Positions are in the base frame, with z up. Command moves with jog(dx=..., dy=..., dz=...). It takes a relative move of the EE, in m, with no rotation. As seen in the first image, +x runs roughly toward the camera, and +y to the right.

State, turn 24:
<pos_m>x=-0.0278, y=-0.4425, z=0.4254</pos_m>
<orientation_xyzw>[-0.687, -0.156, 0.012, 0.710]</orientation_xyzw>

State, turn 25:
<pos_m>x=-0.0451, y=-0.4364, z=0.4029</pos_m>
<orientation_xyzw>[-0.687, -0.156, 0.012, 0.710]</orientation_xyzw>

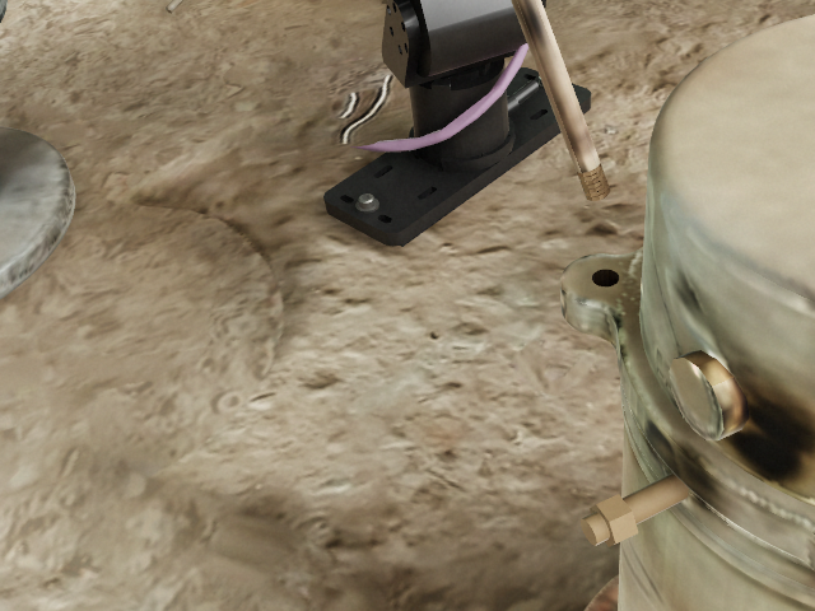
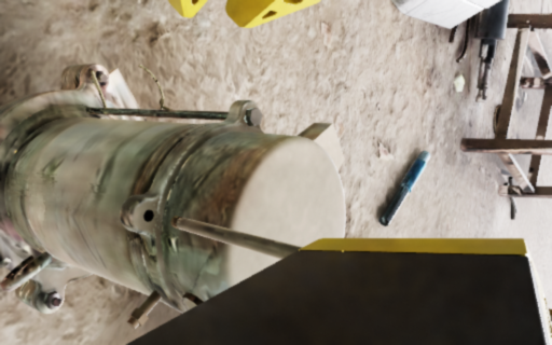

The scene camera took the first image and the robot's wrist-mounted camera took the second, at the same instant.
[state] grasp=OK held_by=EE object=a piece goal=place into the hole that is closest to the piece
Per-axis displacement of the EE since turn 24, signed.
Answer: x=-0.0173, y=0.0061, z=-0.0225
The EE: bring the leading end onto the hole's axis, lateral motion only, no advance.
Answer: jog(dx=0.0010, dy=0.0015, dz=0.0000)
